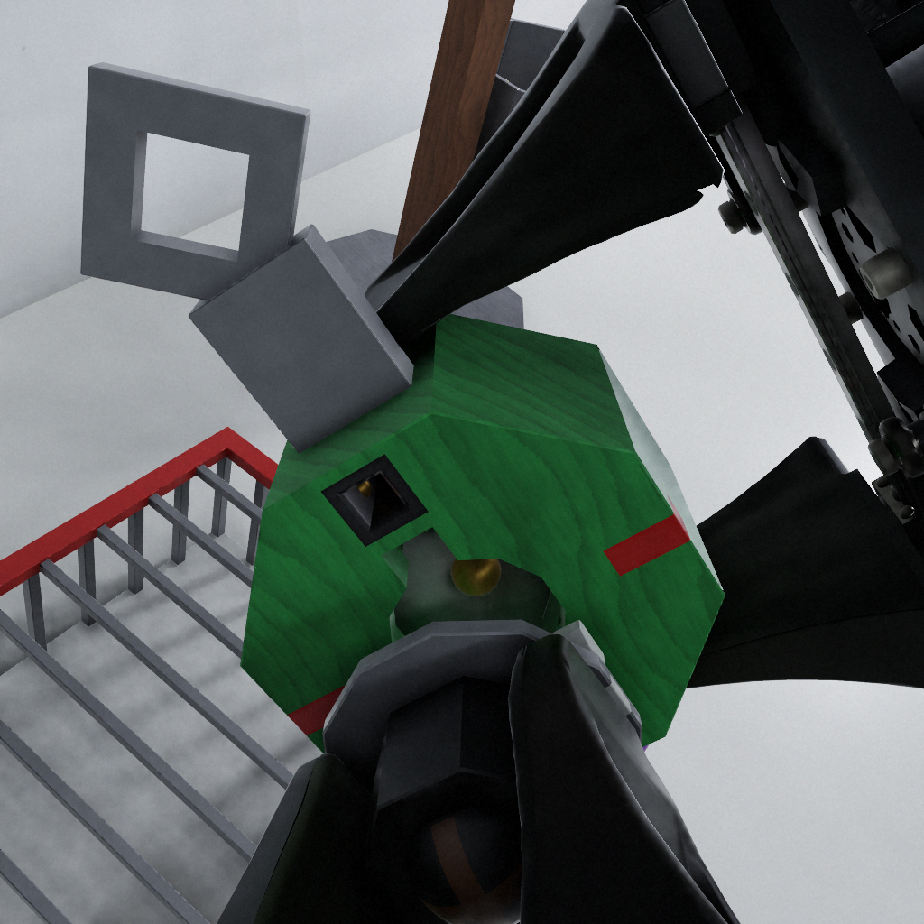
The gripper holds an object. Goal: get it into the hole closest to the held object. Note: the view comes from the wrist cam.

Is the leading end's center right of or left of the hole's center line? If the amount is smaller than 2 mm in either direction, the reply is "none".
none
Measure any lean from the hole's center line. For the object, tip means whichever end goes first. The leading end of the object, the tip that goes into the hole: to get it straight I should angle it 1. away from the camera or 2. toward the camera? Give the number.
2
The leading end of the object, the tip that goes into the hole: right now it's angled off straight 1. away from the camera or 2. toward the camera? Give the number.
1
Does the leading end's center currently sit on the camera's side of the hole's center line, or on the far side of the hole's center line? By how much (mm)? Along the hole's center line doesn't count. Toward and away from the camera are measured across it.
5 mm to the far side
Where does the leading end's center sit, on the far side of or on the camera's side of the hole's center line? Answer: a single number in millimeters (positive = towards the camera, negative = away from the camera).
-5
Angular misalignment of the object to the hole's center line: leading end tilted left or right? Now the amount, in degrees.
2 degrees right
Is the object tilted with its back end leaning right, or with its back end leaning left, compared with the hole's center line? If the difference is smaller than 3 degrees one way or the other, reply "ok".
ok
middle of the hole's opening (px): [478, 631]
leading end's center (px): [483, 685]
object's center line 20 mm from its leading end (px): [482, 787]
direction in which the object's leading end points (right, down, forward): [0.03, -0.42, 0.91]
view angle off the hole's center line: 38 degrees
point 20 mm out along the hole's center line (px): [481, 729]
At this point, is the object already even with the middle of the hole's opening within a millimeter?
no
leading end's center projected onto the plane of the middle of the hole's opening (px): [482, 659]
